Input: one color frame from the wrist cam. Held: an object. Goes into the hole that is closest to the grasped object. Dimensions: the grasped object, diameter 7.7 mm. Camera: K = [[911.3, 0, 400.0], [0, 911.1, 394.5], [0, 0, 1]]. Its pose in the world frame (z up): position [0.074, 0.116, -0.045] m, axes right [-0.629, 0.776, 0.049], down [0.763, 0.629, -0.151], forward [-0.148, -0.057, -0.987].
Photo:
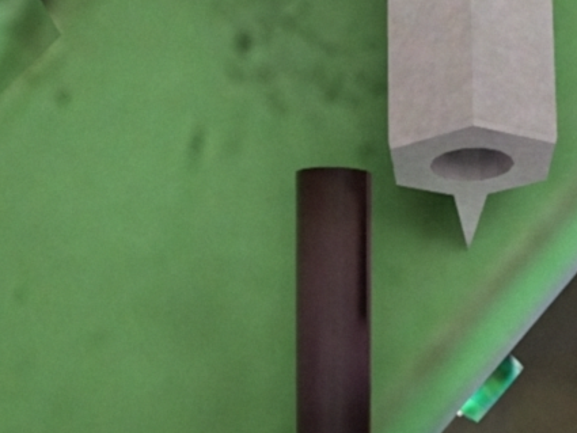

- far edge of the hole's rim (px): [469, 181]
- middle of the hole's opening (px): [471, 165]
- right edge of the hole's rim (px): [514, 164]
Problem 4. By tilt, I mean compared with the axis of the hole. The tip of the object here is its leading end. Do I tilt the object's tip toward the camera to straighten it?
No.
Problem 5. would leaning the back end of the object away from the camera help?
no
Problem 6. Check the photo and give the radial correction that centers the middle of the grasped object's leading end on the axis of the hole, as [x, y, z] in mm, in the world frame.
[-9.0, 10.8, -2.1]
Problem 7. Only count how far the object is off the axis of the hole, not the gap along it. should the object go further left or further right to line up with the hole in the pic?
further right
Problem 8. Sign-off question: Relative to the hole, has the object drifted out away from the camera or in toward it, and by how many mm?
In toward the camera, 2.9 mm
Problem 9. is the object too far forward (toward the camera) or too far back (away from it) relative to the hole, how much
too far forward, 2.9 mm
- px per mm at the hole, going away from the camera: 4.0
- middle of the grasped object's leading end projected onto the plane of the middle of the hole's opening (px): [333, 155]
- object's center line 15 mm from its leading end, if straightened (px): [333, 321]
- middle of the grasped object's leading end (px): [333, 173]
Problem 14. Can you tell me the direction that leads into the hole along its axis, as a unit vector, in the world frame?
[-0.77, -0.64, 0.00]
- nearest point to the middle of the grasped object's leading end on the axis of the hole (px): [472, 182]
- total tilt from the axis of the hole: 11.8°
